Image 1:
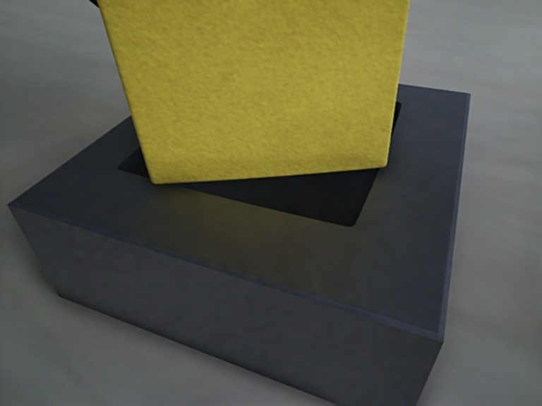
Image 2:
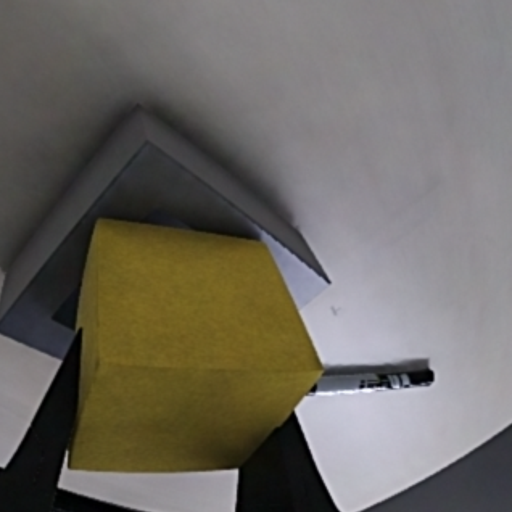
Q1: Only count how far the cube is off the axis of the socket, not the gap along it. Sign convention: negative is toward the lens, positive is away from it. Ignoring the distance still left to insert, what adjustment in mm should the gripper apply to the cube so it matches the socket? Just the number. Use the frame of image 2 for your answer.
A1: 6.8
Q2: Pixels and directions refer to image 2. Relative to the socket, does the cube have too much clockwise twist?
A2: No.
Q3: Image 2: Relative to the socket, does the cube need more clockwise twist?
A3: Yes.
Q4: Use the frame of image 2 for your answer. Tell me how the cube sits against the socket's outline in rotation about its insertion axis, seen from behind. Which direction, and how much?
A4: Counterclockwise, 26 degrees
